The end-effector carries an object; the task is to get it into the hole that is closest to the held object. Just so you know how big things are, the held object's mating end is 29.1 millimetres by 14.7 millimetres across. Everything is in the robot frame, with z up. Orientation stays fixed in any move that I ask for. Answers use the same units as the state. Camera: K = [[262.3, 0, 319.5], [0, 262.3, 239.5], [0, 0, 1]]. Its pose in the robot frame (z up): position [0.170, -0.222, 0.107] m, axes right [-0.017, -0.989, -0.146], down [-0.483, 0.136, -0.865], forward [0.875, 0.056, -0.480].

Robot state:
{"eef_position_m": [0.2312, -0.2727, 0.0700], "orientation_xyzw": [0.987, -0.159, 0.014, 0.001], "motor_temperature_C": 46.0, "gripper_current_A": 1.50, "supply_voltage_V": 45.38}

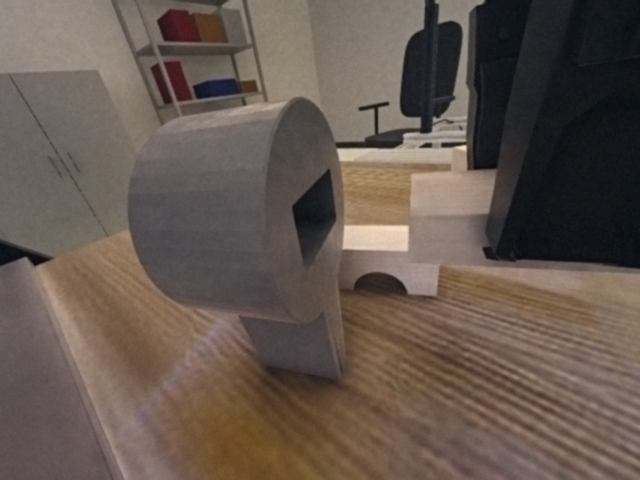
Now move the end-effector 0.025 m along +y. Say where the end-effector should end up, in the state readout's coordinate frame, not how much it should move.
[0.2312, -0.2477, 0.0700]
